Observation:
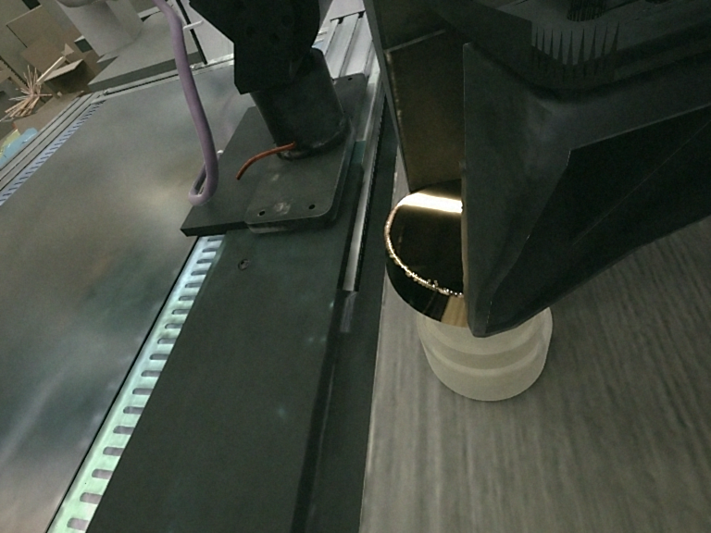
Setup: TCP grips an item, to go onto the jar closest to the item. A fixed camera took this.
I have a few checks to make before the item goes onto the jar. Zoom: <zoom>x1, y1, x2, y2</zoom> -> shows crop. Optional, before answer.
<zoom>370, 180, 610, 420</zoom>
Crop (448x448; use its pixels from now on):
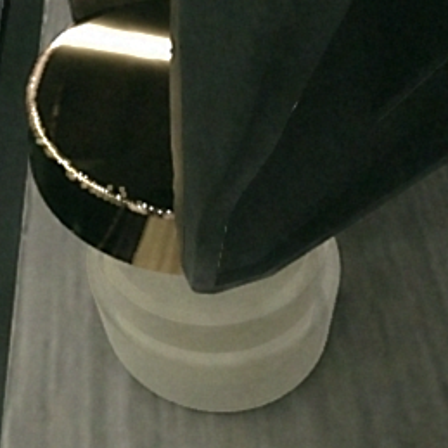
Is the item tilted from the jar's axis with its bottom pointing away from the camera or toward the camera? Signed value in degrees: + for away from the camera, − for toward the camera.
-4
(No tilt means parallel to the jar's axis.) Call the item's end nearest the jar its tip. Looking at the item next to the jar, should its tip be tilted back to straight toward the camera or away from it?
Its tip should be tilted back away from the camera.
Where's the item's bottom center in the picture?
[177, 150]
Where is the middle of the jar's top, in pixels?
[203, 218]
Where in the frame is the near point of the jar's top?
[214, 326]
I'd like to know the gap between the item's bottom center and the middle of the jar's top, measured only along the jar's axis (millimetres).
23.5 mm
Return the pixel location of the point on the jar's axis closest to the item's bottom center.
[198, 150]
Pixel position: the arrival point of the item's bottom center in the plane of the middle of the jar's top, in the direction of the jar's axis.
[184, 218]
